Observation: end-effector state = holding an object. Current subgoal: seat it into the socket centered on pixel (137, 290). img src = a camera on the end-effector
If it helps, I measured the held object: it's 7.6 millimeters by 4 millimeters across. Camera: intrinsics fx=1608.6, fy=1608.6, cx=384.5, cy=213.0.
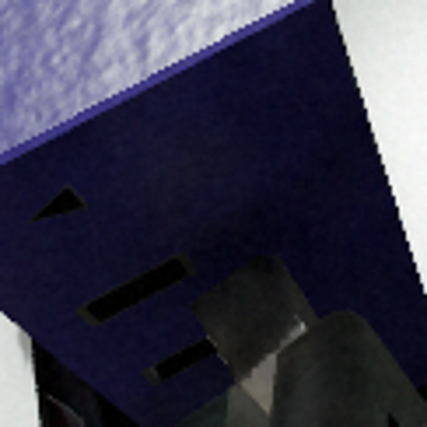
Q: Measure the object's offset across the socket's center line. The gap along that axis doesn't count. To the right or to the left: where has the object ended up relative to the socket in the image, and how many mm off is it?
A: To the right, 7 mm

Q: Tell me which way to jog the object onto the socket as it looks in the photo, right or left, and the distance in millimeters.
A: Left, 7 millimeters

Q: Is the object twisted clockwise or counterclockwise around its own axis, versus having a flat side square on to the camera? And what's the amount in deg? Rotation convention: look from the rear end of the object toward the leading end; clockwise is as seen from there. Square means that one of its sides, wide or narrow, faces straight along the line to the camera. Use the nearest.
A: counterclockwise, 21°

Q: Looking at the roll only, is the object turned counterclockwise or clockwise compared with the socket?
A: counterclockwise

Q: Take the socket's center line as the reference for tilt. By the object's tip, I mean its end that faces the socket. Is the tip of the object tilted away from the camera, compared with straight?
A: No
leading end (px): [232, 277]
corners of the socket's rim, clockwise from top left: [83, 306], [176, 256], [189, 274], [100, 322]
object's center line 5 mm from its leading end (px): [265, 330]
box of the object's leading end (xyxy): [186, 251, 278, 304]
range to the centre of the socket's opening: 13.2 cm
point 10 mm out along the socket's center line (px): [189, 396]
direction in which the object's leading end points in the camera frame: [-0.53, -0.82, 0.20]
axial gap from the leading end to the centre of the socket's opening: 3 mm
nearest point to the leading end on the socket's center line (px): [154, 323]
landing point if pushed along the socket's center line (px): [215, 244]
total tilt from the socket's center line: 9°
